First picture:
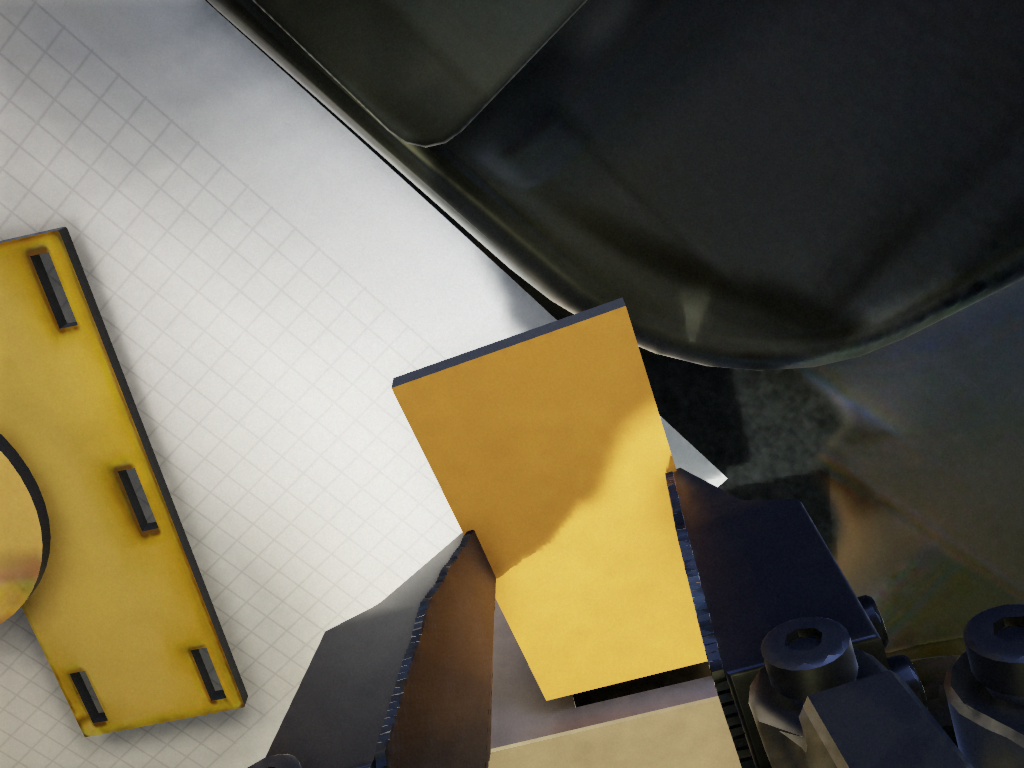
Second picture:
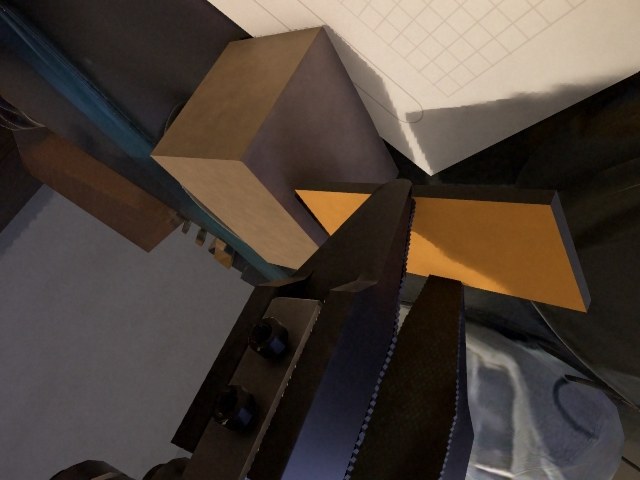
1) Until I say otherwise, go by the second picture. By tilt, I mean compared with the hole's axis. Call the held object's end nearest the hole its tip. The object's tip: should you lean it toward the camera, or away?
toward
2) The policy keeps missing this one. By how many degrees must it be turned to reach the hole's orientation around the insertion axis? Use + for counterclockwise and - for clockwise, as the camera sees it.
4°
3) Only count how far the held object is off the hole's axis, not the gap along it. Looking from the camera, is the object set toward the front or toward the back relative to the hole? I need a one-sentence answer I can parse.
It is set toward the front.
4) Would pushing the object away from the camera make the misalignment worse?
No
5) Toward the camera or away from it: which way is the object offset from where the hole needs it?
Toward
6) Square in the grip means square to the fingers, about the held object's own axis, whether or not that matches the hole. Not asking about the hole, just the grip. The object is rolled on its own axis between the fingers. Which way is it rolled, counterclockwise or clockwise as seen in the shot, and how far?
Counterclockwise, 2°
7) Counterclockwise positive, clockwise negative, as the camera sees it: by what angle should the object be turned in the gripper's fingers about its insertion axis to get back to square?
-2°
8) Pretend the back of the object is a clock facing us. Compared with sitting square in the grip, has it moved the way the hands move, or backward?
It has moved backward, 2°.
